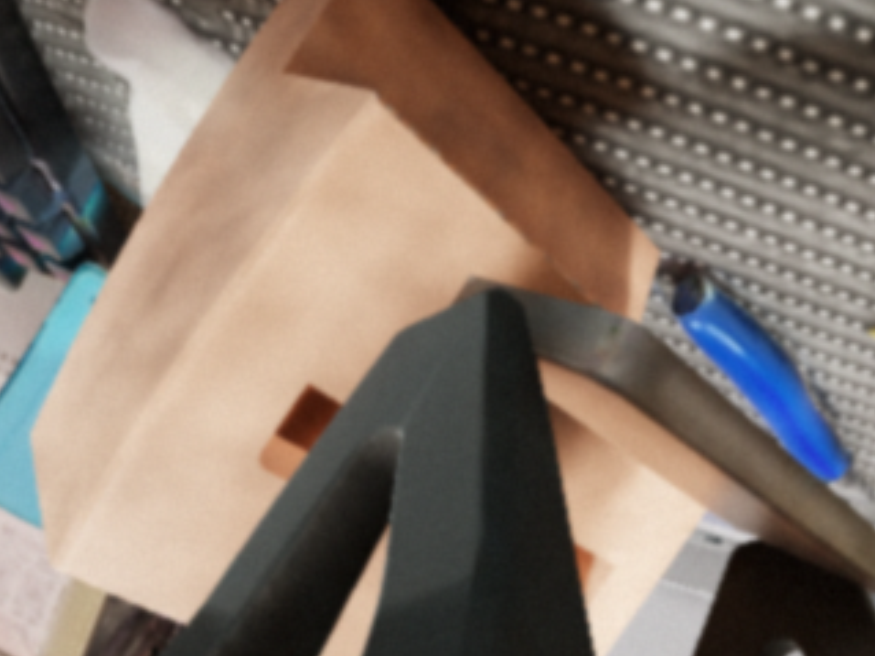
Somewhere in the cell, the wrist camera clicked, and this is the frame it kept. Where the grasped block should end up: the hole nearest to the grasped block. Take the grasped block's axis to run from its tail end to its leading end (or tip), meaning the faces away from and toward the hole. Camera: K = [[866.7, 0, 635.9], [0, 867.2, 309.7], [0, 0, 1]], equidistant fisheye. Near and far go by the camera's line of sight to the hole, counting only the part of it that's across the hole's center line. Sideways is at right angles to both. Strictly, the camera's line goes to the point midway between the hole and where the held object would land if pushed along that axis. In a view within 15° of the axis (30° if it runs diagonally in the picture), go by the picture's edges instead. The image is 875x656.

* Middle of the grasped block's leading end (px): (615, 424)
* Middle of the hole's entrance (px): (464, 527)
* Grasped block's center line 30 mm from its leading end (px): (814, 504)
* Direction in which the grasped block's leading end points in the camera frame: [-0.63, -0.15, 0.76]
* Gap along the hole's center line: 13.6 mm
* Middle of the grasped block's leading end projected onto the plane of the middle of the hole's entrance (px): (549, 383)
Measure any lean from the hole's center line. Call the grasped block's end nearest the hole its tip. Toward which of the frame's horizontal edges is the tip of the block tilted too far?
Toward the bottom edge
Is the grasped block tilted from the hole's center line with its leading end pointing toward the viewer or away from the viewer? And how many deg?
Away, 7°
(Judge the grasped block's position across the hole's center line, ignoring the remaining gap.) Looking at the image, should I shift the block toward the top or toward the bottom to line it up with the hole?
Shift it toward the bottom of the image.
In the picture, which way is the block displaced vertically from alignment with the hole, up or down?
Up
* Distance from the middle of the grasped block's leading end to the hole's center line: 21.7 mm
